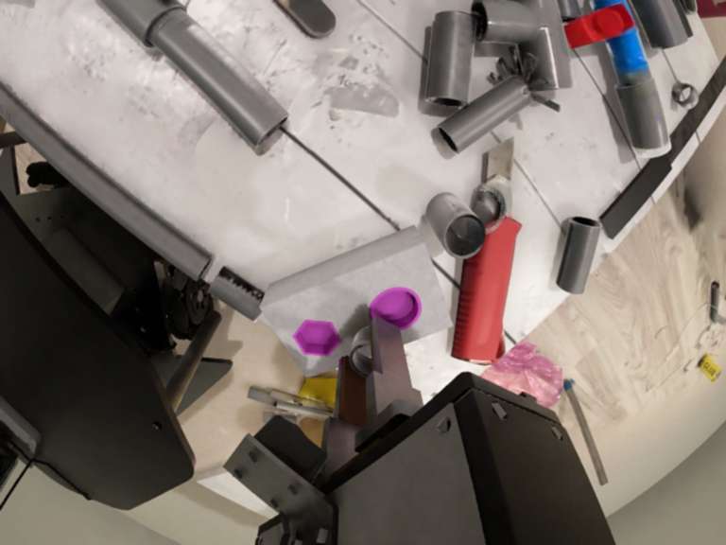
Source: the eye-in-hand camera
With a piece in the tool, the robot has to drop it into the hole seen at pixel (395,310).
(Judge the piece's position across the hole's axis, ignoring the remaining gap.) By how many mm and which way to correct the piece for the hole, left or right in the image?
15.3 mm right
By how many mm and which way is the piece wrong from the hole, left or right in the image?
15.3 mm left
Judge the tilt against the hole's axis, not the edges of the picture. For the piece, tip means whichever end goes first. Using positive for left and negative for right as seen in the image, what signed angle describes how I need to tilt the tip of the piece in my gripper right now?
11°
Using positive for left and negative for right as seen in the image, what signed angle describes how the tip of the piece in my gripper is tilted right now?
-11°
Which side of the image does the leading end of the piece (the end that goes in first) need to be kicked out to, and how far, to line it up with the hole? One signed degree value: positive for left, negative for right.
11°
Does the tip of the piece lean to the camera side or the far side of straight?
It leans to the far side, by 6°.
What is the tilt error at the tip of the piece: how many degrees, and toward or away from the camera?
6° away from the camera
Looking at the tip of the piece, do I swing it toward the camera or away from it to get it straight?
Toward
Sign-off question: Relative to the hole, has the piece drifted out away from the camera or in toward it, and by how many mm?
Out away from the camera, 11.2 mm
